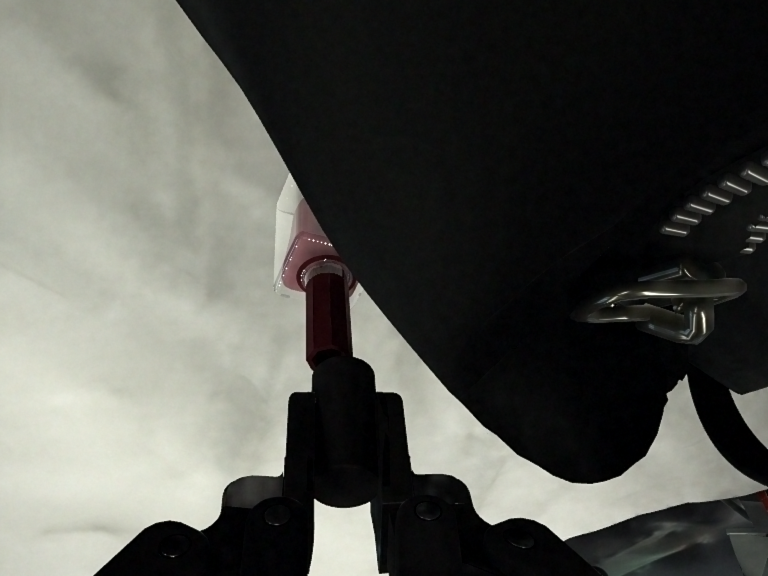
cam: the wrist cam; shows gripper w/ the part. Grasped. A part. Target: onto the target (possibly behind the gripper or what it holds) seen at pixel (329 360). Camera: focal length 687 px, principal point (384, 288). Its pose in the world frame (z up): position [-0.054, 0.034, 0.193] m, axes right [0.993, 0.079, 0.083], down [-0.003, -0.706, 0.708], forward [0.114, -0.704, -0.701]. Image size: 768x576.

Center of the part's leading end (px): (343, 377)
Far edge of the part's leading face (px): (344, 398)
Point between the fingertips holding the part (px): (342, 425)
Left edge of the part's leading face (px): (311, 378)
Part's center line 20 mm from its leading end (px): (344, 437)
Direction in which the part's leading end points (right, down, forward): [-0.06, -0.64, 0.77]
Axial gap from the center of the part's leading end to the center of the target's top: 4.4 mm
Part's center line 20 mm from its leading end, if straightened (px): (346, 442)
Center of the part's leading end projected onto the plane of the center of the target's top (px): (342, 364)
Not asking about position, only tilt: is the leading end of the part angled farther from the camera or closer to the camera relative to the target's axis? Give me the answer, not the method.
Farther
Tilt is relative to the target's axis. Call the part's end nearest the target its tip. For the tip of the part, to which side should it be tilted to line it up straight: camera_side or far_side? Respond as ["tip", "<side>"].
["tip", "camera_side"]
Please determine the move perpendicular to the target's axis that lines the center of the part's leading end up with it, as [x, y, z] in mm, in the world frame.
[-3.6, 1.9, 0.0]
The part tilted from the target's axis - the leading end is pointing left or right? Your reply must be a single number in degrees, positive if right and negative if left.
1
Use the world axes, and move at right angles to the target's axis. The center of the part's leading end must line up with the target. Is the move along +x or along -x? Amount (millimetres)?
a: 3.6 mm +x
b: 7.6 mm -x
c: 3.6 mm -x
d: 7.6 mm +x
c
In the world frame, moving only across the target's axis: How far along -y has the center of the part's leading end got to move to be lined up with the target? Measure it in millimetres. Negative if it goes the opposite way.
-1.9
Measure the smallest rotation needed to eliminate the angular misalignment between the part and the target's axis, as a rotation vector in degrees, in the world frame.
[6, 2, 0]
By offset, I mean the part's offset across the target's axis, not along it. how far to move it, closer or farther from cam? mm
closer, 2.1 mm
